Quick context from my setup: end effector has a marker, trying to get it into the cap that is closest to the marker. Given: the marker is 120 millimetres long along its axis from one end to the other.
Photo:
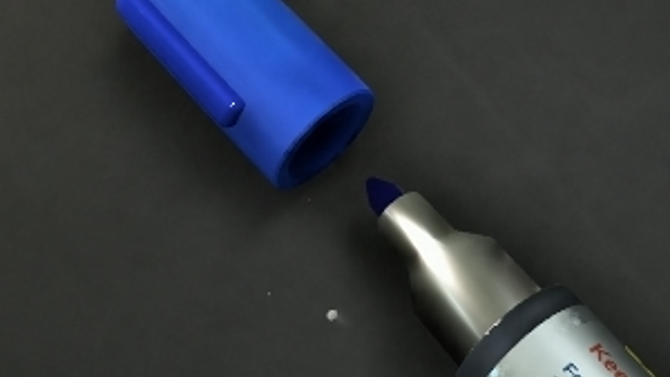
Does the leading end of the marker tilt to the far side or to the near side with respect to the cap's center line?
Far side

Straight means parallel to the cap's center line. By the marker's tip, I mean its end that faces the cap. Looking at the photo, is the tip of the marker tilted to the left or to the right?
To the right.

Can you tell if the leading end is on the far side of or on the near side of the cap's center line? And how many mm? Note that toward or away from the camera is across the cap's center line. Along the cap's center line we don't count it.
2 mm to the far side

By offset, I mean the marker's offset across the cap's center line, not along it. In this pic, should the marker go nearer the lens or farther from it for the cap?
Nearer
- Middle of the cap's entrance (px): [326, 141]
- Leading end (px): [368, 179]
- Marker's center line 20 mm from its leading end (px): [469, 293]
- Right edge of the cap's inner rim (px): [362, 105]
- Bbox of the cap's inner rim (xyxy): [288, 103, 363, 178]
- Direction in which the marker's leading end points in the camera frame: [-0.59, -0.57, 0.57]
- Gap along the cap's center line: 7 mm
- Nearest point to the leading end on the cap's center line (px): [362, 178]
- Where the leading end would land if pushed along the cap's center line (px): [332, 142]
